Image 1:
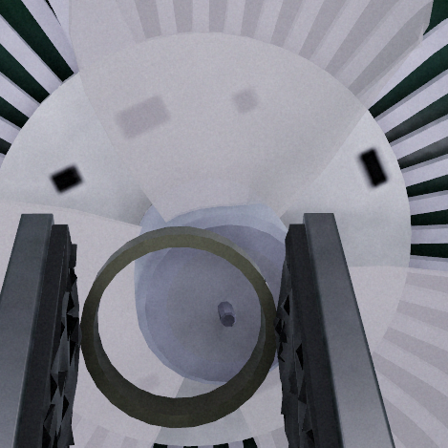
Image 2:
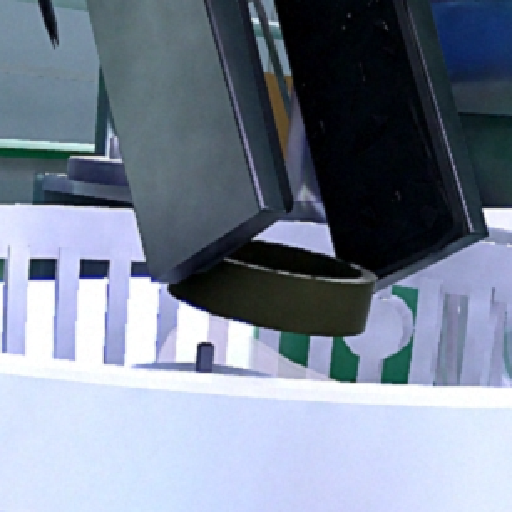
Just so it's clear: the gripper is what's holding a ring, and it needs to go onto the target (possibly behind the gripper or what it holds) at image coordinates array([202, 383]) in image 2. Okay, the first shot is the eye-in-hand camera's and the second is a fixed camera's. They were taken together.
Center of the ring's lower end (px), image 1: [180, 318]
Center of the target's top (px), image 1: [228, 304]
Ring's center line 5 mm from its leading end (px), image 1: [180, 327]
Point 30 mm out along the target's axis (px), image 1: [255, 382]
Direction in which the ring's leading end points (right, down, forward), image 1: [-0.08, -0.09, 0.99]
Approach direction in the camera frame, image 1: [-0.14, -0.20, 0.97]
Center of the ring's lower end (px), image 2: [265, 307]
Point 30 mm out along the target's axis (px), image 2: [218, 168]
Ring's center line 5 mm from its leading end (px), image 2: [272, 273]
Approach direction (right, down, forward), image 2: [-0.07, 0.99, 0.15]
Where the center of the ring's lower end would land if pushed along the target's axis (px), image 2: [259, 382]
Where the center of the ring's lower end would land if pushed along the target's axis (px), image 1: [175, 294]
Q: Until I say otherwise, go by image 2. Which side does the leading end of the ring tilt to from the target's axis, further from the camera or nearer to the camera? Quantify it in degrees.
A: 2 degrees further
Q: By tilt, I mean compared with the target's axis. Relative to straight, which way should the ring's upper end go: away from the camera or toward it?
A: Its upper end should go away from the camera.
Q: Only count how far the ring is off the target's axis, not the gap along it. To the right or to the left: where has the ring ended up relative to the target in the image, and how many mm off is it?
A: To the right, 8 mm
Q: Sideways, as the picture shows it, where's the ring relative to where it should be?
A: Too far right
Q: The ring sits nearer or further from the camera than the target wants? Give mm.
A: Further, 4 mm.
